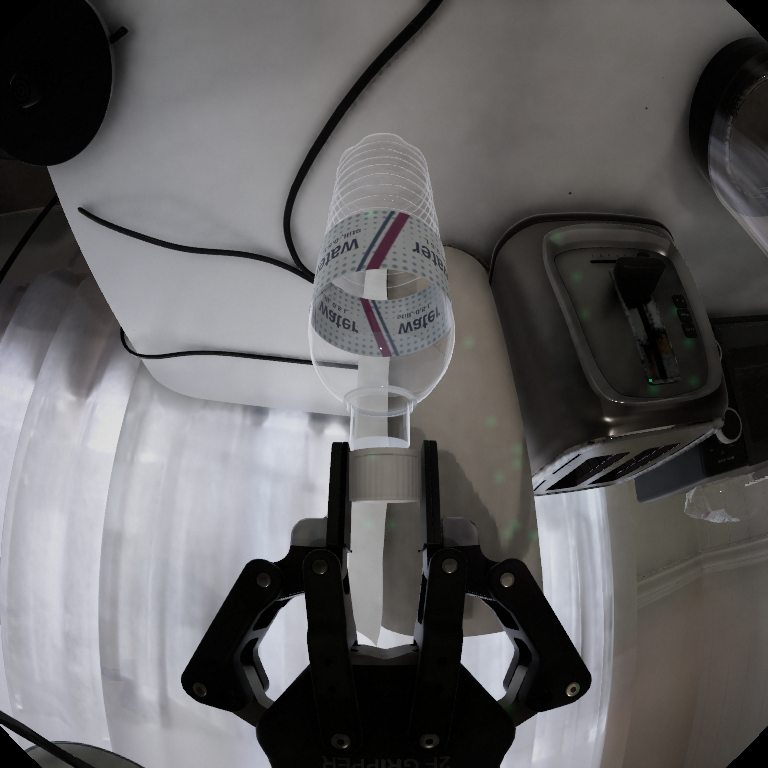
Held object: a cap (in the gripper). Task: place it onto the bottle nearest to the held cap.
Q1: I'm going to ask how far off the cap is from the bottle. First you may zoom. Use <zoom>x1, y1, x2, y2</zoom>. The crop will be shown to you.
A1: <zoom>330, 400, 450, 520</zoom>
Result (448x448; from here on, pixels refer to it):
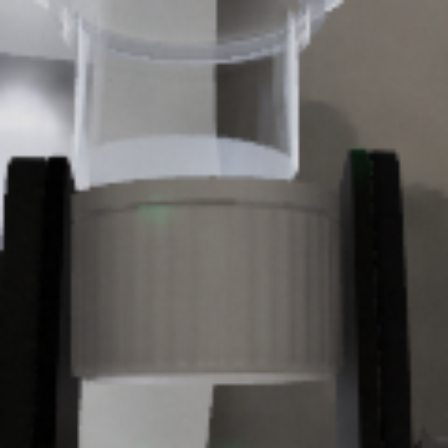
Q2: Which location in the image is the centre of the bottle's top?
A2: [184, 171]
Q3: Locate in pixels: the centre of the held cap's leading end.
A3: [204, 202]
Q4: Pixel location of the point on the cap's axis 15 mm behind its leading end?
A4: [205, 349]
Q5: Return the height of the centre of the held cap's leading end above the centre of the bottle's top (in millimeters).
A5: 2 mm
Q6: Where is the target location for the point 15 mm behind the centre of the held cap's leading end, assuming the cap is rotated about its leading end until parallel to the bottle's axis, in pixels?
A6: [203, 347]
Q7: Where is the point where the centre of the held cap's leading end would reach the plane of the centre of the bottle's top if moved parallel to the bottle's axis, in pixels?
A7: [204, 185]
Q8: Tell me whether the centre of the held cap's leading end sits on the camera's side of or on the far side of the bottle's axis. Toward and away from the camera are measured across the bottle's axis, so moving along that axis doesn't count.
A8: far side
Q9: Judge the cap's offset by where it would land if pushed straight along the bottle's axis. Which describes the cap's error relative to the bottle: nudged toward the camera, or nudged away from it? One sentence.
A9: It's nudged away from the camera.
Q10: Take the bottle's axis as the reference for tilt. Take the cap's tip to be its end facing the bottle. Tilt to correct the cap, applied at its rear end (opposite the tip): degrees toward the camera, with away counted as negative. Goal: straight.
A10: 5°
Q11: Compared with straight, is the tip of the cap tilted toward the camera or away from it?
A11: The tip is tilted 5° toward the camera.
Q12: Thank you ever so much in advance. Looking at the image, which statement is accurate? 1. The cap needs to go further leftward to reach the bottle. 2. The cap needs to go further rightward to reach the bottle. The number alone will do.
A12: 1
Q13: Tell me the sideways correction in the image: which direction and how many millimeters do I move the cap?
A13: Left, 2 mm
